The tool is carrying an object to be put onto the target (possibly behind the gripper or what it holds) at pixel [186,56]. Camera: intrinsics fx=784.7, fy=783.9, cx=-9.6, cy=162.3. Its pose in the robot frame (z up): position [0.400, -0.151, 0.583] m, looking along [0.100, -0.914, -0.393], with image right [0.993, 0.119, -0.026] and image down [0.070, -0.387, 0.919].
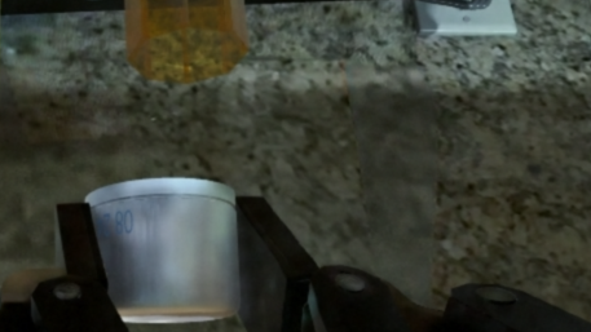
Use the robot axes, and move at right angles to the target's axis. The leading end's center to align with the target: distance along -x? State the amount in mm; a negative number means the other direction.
-5.5
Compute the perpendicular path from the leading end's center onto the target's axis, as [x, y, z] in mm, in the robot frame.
[5.5, 8.2, 0.0]
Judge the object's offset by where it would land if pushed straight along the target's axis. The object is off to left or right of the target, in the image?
Left
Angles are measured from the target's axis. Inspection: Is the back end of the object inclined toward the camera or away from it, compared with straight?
The back end is inclined 6° away from the camera.
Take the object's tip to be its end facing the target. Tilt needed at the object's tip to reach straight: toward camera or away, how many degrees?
Away, 6°
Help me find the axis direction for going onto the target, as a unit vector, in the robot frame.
[0.00, 0.00, -1.00]
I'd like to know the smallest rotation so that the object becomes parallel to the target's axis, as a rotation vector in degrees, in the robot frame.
[-6, -1, 0]
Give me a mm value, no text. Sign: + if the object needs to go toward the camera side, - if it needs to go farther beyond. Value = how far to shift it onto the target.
5.7
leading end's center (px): [158, 198]
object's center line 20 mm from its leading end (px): [163, 293]
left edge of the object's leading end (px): [85, 201]
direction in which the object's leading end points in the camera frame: [0.01, -0.95, 0.30]
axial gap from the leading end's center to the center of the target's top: 30.1 mm
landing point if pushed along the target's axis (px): [150, 72]
